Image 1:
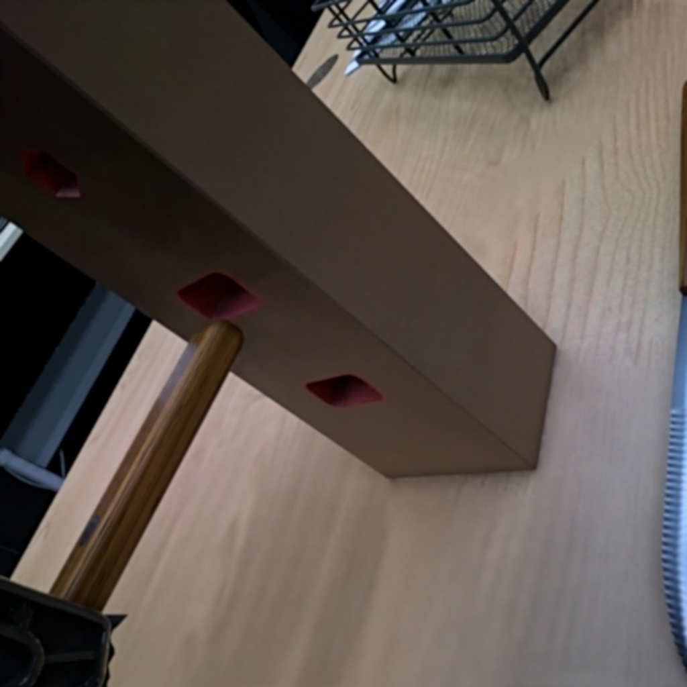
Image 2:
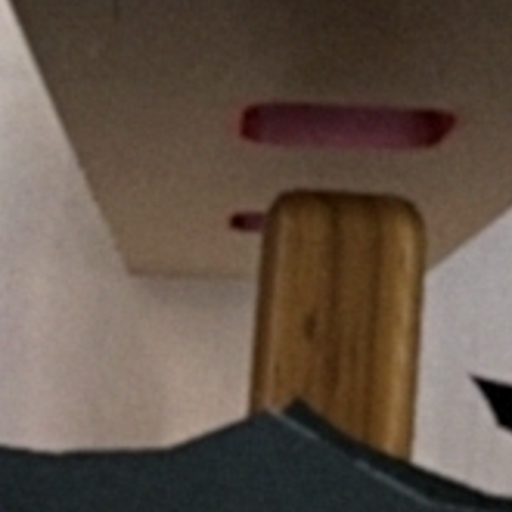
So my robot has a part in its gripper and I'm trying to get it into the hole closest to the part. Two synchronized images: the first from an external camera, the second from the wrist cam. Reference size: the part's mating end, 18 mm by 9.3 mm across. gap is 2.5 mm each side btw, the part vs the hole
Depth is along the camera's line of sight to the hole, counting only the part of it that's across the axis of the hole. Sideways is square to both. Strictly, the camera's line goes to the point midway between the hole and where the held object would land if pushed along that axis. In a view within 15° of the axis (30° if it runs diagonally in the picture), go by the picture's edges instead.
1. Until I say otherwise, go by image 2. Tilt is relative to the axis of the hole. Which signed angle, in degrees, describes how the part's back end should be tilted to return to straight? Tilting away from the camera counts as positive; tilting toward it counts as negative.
+2°
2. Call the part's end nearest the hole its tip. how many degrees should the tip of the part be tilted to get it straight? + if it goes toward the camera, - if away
+2°
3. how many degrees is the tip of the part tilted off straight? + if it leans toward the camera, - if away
-2°
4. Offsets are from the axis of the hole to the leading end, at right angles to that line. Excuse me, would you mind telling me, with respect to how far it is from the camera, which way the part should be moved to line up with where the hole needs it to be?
Nearer the camera
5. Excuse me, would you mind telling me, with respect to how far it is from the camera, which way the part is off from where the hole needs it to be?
Too far from the camera
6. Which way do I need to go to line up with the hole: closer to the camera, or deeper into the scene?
Closer to the camera.
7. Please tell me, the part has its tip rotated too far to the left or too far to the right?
Too far to the right.
